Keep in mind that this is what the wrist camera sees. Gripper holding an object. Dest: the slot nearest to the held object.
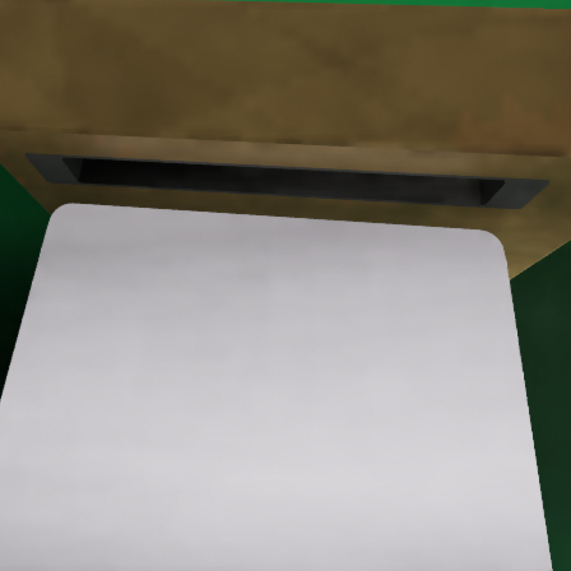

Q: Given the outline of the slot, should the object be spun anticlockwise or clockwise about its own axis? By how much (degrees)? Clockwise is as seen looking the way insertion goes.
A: 0°
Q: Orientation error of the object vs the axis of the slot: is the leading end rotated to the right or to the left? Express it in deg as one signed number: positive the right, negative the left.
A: 0
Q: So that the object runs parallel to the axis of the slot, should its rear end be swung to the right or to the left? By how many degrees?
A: 0°
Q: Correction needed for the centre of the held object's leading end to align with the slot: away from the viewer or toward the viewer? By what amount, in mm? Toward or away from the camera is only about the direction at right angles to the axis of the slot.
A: away, 0.5 mm
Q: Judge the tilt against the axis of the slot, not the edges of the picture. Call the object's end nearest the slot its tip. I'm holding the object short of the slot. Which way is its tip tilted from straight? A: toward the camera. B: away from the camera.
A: B
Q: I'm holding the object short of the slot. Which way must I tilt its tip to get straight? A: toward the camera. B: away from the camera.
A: A
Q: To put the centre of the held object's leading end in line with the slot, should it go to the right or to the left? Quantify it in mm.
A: right, 0.5 mm
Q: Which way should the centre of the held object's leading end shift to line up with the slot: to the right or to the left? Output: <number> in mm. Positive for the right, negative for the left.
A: 0.5
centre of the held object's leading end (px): (269, 226)
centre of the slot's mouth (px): (275, 181)
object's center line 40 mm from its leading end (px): (250, 522)
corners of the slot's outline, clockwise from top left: (60, 157), (508, 180), (484, 205), (79, 182)
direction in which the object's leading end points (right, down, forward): [0.10, -0.85, 0.51]
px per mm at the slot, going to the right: 6.2
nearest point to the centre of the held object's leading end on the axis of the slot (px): (272, 228)
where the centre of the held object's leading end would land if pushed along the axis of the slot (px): (272, 180)
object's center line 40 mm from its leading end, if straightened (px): (252, 520)
